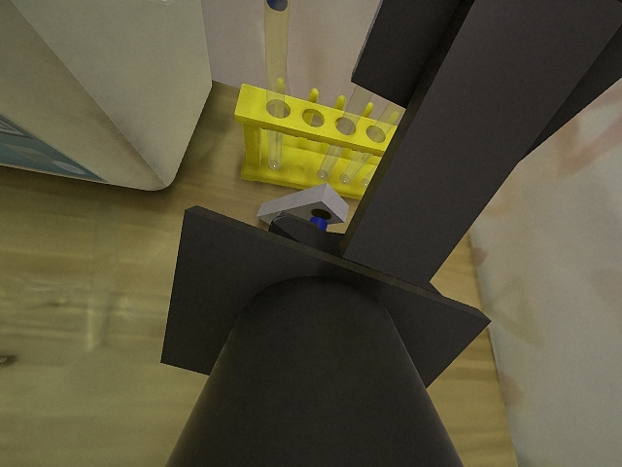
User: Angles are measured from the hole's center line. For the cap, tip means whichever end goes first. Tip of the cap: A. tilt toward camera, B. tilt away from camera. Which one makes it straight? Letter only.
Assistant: B
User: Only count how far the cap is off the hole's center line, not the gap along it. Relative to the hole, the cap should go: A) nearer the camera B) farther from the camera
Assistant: A
